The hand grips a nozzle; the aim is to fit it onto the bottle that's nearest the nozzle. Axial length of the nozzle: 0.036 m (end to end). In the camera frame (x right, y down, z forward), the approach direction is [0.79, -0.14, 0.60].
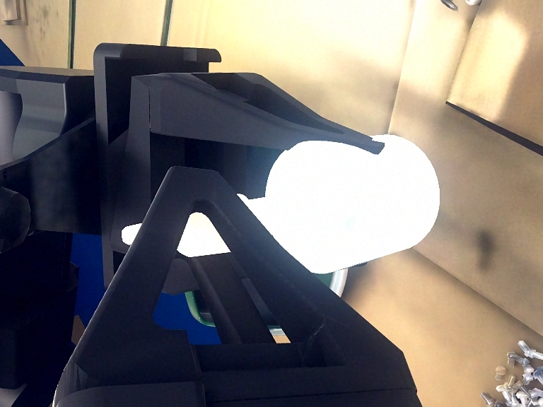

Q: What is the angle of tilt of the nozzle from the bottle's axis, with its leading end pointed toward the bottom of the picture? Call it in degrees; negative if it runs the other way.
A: 4
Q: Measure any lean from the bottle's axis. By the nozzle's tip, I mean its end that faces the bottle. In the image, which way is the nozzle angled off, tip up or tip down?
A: Tip down
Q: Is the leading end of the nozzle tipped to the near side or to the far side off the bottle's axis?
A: Near side
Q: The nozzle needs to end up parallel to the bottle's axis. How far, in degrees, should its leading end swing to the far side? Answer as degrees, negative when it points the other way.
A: 4
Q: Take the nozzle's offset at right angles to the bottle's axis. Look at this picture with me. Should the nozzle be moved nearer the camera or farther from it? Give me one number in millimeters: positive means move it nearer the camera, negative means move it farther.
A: -2.4 mm
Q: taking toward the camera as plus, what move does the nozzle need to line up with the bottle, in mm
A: -2.4 mm
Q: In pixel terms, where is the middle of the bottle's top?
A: (246, 220)
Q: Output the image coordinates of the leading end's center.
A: (241, 222)
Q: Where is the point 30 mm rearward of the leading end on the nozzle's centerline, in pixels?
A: (145, 233)
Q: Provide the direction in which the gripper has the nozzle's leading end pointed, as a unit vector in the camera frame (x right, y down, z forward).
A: [0.84, -0.09, 0.53]
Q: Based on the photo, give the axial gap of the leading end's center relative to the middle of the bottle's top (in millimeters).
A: 3.5 mm
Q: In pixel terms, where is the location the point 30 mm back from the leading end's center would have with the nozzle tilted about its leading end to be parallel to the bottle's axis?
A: (149, 239)
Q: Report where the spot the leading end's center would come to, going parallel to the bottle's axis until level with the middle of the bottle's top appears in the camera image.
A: (251, 220)
